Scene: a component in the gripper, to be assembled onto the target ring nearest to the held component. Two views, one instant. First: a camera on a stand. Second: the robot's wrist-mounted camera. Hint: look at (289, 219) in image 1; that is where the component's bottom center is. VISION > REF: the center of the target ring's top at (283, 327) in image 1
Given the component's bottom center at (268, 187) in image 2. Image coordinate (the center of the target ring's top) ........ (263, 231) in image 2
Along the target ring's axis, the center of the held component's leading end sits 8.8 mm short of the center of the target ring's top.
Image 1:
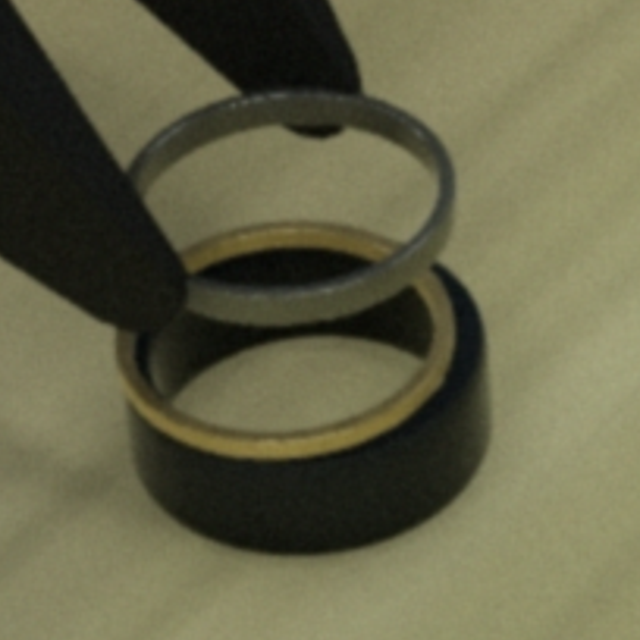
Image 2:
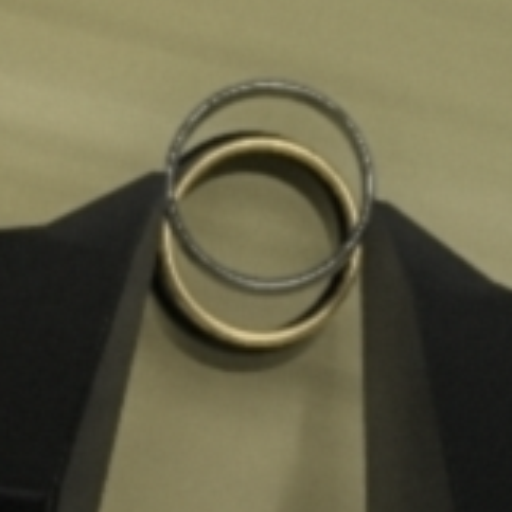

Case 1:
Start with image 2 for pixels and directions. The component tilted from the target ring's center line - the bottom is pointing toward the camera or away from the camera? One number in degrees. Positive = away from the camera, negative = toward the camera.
1
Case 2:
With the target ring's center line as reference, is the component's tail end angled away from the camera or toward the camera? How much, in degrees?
Toward, 1°
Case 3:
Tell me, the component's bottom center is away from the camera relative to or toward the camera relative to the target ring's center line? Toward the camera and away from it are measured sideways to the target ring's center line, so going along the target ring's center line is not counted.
Away
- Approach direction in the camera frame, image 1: [0.06, 0.78, 0.62]
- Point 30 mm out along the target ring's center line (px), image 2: (293, 98)
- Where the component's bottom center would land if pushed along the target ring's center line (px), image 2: (261, 221)
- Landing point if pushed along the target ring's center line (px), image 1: (300, 328)
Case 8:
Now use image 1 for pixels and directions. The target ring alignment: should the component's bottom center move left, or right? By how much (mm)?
Left, 1 mm
